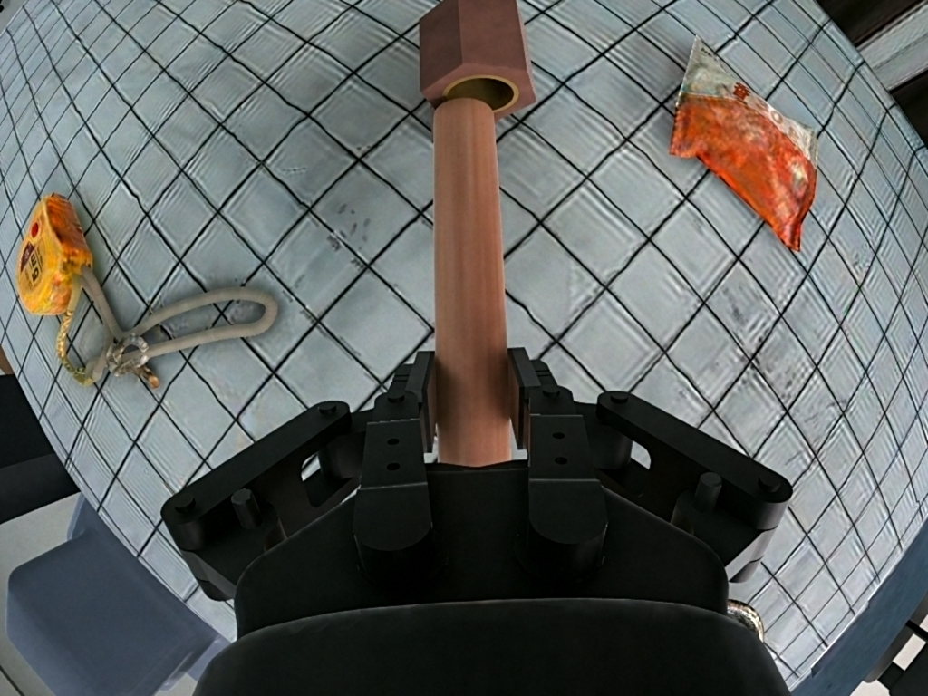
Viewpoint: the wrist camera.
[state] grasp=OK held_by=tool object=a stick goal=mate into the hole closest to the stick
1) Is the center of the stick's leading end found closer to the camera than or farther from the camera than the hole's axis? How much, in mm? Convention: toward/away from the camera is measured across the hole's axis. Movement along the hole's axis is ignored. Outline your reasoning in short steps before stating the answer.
Leading end at (463, 114), hole at (480, 96)
Gap along the axis ≈ 5.0 mm
Pushed straight in, it lands at (463, 105)
Its miss has a component of 8.2 px farther from the camera
Scale that way ≈ 1.16 px/mm
Offset = 8.2 / 1.16 = 7.1 mm
So: 7.1 mm farther
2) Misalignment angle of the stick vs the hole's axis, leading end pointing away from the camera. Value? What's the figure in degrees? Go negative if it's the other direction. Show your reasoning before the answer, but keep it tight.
Leading end at (463, 114)
50 mm back along its center line: (467, 214)
If it were straight, that would be at (470, 220)
The difference has a component of 5.1 px closer to the camera
At about 0.7 px/mm, that's 5.1 / 0.7 = 7.3 mm
Its tail end leans asin(7.3 / 50) = 8° that way, so its leading end points farther from the camera
So: 8
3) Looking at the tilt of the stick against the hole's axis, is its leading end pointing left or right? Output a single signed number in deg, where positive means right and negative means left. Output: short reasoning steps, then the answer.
Leading end at (463, 114)
50 mm back along its center line: (467, 214)
If it were straight, that would be at (470, 220)
The difference has a component of 2.2 px left
At about 2.51 px/mm, that's 2.2 / 2.51 = 0.9 mm
Its tail end leans asin(0.9 / 50) = 1° that way, so its leading end points right
So: 1
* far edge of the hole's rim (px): (481, 112)
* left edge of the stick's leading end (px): (433, 116)
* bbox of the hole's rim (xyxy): [447, 78, 513, 112]
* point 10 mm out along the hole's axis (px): (482, 115)
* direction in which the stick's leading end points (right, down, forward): [-0.03, -0.99, 0.12]
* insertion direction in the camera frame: [-0.05, -1.00, -0.02]
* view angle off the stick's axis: 51°
